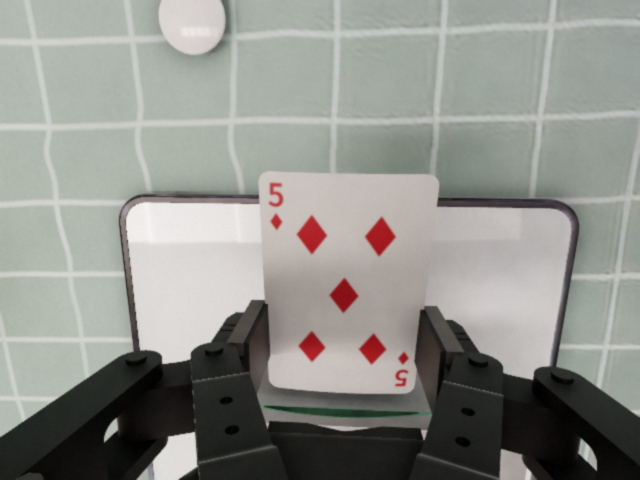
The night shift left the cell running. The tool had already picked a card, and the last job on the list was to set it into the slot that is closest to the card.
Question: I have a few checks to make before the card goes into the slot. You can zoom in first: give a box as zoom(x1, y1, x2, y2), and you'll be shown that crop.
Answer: zoom(140, 110, 490, 460)
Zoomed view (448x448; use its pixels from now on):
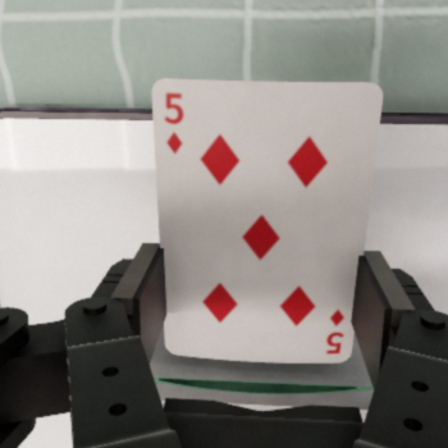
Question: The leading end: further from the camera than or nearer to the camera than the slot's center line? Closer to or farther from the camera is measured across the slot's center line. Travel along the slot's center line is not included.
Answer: Further
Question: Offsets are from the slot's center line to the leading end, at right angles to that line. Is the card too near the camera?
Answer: No
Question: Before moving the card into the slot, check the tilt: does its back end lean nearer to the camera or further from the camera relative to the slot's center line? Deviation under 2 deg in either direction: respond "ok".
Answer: Nearer
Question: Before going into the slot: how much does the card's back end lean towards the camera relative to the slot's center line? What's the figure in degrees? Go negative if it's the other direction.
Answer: 8.8
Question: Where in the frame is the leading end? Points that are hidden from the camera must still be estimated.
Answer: (257, 359)
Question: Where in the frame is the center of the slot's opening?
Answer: (256, 387)
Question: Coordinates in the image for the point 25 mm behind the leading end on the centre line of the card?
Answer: (259, 290)
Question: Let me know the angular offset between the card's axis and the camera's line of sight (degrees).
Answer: 47.1
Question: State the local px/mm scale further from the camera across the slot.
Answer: 2.2
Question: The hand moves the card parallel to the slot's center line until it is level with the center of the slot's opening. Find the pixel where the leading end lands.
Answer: (256, 374)
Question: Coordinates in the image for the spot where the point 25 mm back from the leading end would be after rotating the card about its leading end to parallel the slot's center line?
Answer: (258, 283)
